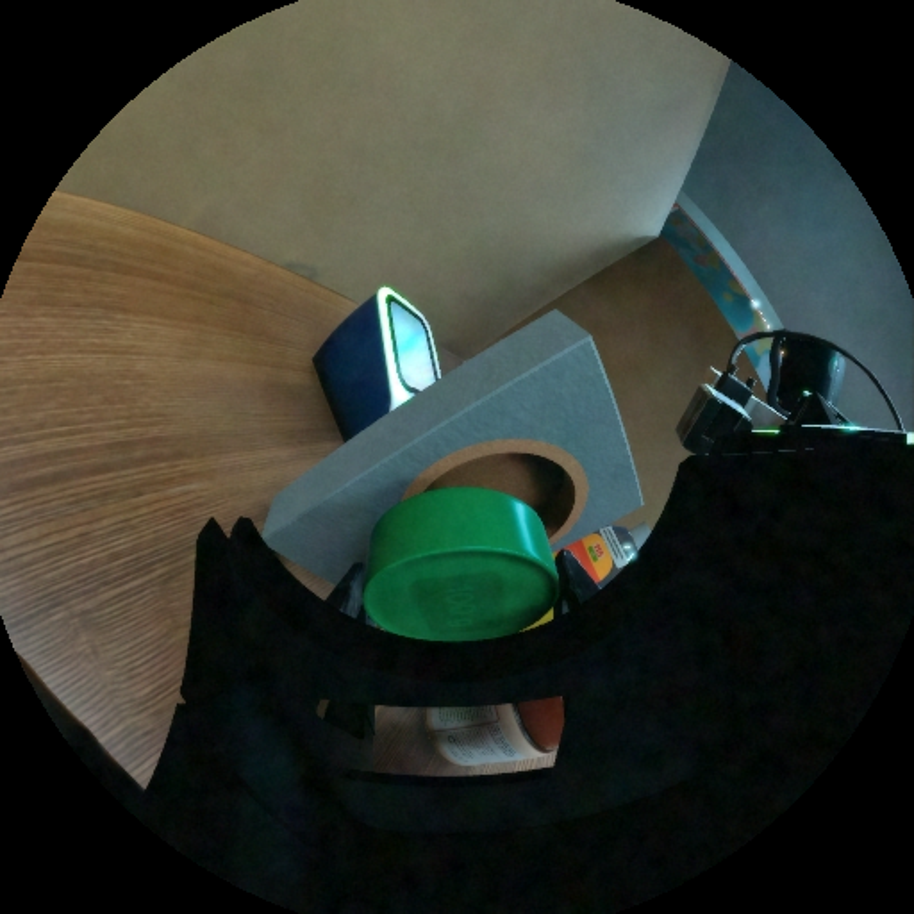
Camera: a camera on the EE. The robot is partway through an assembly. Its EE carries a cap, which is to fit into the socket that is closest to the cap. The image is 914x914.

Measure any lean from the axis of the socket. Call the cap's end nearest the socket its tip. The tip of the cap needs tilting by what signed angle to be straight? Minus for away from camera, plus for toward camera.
+5°

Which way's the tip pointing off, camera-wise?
Away from the camera.

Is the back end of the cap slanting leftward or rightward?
It slants leftward.

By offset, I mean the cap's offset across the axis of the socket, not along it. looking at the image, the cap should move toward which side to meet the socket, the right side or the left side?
the right side

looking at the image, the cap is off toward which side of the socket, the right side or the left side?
the left side
